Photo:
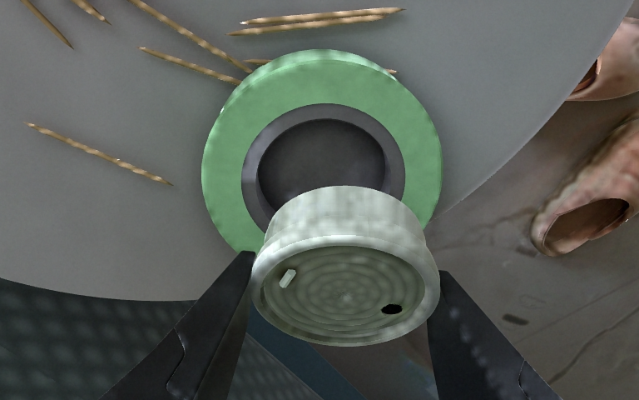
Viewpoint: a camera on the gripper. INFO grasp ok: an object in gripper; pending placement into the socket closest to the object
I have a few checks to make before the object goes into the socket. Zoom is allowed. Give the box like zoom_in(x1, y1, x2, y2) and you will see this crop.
zoom_in(160, 30, 530, 400)
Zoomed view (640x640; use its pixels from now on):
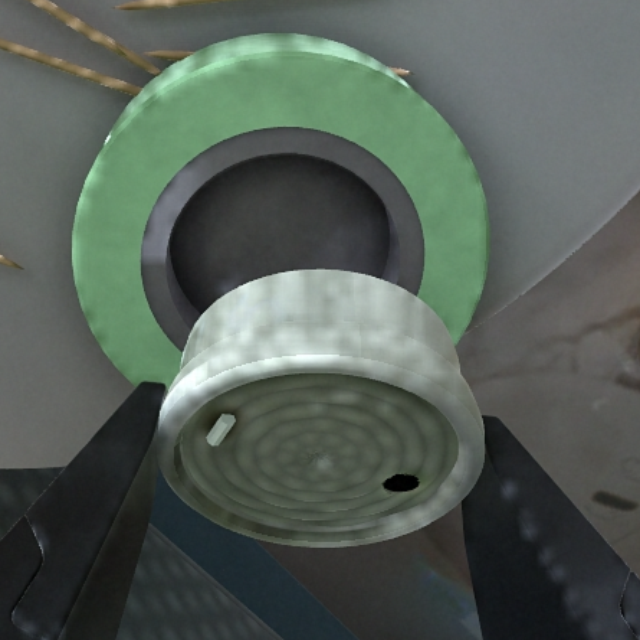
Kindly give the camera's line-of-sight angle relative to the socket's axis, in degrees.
25°
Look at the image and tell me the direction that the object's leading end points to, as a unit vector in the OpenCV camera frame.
[0.04, -0.69, 0.72]
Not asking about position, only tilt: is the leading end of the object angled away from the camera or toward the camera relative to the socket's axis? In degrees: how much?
toward, 16°
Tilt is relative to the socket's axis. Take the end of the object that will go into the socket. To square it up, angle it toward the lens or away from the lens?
Away from the lens
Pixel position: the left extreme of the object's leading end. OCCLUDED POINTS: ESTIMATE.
x=187, y=378
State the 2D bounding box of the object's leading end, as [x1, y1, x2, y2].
[184, 268, 455, 449]
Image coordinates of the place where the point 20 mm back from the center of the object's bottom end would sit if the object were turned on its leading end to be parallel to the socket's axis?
x=333, y=440
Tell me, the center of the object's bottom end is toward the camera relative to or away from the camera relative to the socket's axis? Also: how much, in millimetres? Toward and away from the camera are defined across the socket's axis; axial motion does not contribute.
away, 1.1 mm
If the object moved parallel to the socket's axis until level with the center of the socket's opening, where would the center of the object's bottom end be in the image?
x=298, y=270
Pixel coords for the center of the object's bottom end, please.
x=318, y=369
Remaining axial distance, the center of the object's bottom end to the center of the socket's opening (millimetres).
41.8 mm
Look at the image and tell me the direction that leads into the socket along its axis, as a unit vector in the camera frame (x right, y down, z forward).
[-0.06, -0.44, 0.90]
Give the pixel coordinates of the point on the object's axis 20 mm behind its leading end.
x=318, y=468
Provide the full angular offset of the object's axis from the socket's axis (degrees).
18°
